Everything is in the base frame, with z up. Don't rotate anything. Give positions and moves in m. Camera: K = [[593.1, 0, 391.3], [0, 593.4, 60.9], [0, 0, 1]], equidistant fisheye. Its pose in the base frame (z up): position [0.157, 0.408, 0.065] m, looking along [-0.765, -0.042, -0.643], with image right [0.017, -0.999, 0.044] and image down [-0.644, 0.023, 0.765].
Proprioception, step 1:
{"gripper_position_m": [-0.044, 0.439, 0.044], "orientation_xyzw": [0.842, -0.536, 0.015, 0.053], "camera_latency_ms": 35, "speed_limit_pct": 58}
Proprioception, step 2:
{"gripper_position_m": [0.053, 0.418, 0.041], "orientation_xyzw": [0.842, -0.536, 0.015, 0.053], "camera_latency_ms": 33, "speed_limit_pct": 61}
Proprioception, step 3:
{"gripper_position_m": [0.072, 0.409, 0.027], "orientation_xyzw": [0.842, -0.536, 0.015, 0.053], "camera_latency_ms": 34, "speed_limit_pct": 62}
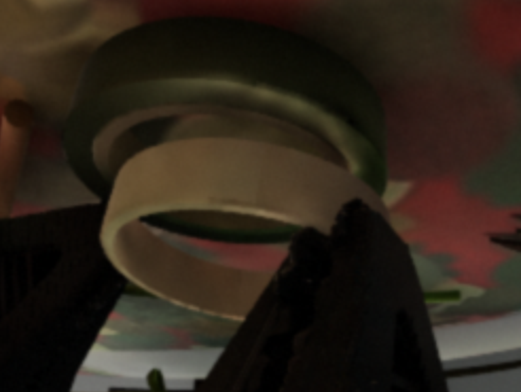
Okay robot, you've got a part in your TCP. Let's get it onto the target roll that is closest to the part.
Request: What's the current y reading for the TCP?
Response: 0.409
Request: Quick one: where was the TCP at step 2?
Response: [0.053, 0.418, 0.041]
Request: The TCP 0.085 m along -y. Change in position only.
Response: [0.000, -0.085, 0.000]
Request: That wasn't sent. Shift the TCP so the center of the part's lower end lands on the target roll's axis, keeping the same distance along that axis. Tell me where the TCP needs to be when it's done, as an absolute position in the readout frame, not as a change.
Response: [0.070, 0.416, 0.027]
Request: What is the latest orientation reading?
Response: [0.842, -0.536, 0.015, 0.053]
